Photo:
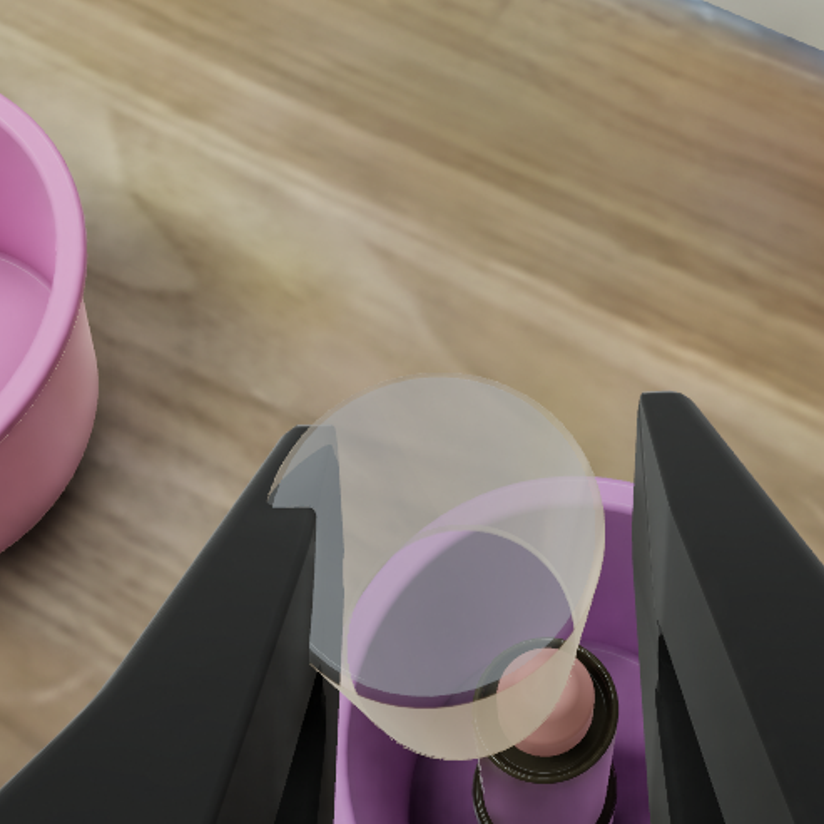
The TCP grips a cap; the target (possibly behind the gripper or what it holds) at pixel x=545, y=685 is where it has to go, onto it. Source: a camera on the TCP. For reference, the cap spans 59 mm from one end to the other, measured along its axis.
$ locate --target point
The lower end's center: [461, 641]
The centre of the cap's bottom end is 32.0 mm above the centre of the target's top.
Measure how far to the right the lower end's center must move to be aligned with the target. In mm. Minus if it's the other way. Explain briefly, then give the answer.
Lower end at [461, 641], target at [545, 685]
Gap along the axis ≈ 32.0 mm
Pushed straight on, it lands at [468, 724]
Its miss has a component of 76.8 px to the left
Scale that way ≈ 9.56 px/mm
Offset = 76.8 / 9.56 = 8.0 mm
Answer: 8.0

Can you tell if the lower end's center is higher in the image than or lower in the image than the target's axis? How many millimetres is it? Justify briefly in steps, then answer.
Lower end at [461, 641], target at [545, 685]
Gap along the axis ≈ 32.0 mm
Pushed straight on, it lands at [468, 724]
Its miss has a component of 39.1 px toward the bottom of the picture
Scale that way ≈ 10.19 px/mm
Offset = 39.1 / 10.19 = 3.8 mm
Answer: 3.8 mm lower

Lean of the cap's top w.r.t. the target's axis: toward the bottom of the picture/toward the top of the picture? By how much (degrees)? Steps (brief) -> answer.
Lower end at [461, 641]
50 mm back along its center line: [449, 551]
If it were straight, that would be at [442, 431]
The difference has a component of 116.6 px toward the bottom of the picture
At about 15.62 px/mm, that's 116.6 / 15.62 = 7.5 mm
Its top leans asin(7.5 / 50) = 9° that way, so its lower end points toward the top of the picture
Answer: 9 deg down

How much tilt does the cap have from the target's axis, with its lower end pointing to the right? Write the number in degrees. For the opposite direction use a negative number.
-1

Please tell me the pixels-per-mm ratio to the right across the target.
9.5
